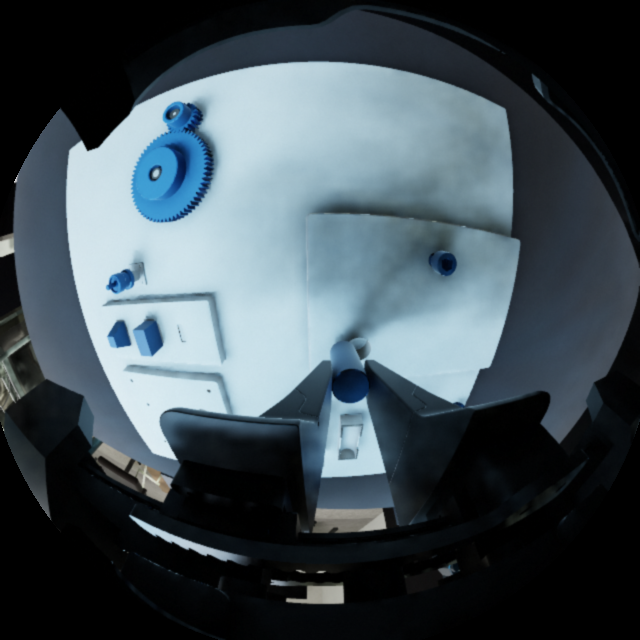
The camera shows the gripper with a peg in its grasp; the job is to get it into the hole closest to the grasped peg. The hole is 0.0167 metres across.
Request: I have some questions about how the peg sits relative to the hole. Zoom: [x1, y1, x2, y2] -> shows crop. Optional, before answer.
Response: [290, 310, 450, 470]
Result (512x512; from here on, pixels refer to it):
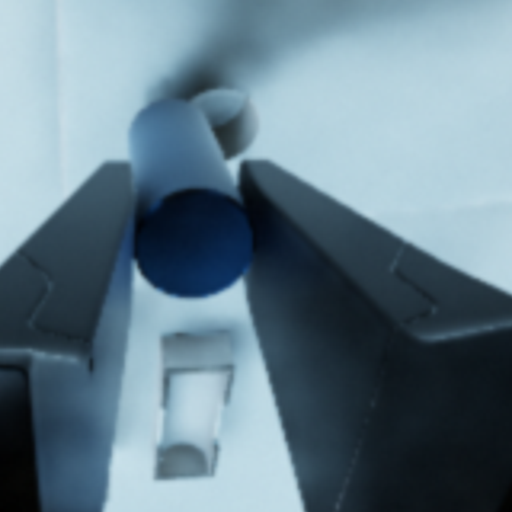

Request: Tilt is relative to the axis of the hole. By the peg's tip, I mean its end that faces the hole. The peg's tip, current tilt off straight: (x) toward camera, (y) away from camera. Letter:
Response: y

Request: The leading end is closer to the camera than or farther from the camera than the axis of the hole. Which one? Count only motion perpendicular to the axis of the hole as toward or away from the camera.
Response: closer

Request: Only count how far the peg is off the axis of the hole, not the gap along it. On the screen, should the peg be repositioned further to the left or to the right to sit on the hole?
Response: It should be repositioned further to the right.

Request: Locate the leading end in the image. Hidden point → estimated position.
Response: (169, 138)

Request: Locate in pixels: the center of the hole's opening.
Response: (218, 127)

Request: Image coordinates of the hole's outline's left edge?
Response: (176, 137)

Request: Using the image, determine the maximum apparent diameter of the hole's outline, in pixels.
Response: 84 px

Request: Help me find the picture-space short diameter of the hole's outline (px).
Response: 71 px

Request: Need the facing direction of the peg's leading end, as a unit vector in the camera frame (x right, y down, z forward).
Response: [0.03, -0.15, 0.99]

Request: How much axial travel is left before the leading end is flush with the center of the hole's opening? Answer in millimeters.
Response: 4.4 mm

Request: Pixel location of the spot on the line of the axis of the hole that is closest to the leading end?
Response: (221, 138)

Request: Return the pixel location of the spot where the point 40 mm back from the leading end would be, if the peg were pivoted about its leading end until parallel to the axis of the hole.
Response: (195, 280)

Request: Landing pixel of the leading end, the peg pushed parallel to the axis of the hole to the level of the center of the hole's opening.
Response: (167, 126)
